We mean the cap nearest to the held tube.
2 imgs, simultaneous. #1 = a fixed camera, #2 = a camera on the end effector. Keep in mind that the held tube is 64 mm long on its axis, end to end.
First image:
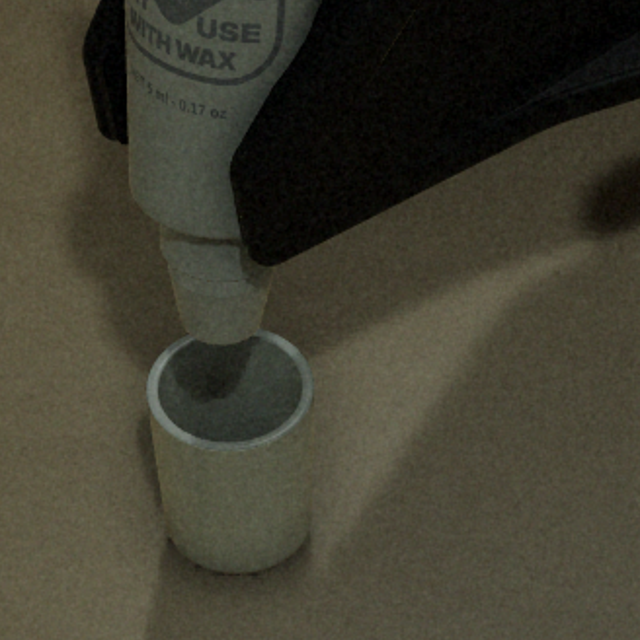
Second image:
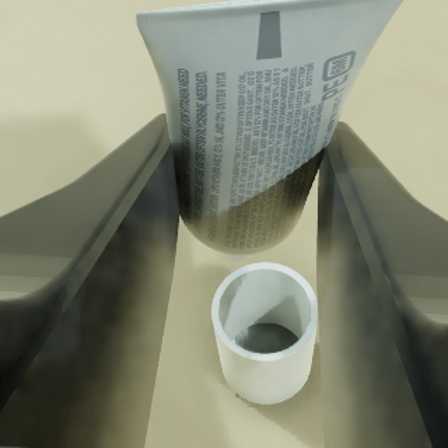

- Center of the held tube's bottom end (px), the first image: [220, 324]
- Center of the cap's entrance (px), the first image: [229, 387]
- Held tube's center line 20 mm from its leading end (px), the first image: [221, 141]
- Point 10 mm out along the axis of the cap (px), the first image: [224, 313]
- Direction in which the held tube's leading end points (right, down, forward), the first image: [0.08, 0.78, 0.62]
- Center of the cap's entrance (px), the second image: [264, 310]
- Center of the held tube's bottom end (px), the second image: [234, 238]
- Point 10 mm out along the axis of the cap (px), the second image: [264, 279]
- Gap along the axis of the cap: 14.7 mm
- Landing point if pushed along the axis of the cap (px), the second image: [236, 286]
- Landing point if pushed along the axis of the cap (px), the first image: [229, 433]

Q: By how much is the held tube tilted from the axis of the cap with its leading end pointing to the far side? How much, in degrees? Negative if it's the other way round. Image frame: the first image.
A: -8

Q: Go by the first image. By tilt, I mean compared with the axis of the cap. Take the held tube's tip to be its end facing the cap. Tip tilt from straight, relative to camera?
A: 8° toward the camera.

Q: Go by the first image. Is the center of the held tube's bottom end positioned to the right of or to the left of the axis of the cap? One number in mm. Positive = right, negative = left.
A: -0.4

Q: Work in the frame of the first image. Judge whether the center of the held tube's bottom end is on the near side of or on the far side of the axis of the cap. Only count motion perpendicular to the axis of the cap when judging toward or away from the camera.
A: Near side

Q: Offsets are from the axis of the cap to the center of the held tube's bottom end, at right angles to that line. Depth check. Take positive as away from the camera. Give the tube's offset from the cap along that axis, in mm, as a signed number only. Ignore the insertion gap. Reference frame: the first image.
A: -5.5

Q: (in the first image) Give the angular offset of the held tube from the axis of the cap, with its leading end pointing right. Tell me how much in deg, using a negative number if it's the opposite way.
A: -4

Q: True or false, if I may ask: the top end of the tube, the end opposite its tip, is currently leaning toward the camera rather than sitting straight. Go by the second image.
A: True

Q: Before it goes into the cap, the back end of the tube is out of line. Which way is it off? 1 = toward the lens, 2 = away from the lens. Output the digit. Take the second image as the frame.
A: 1
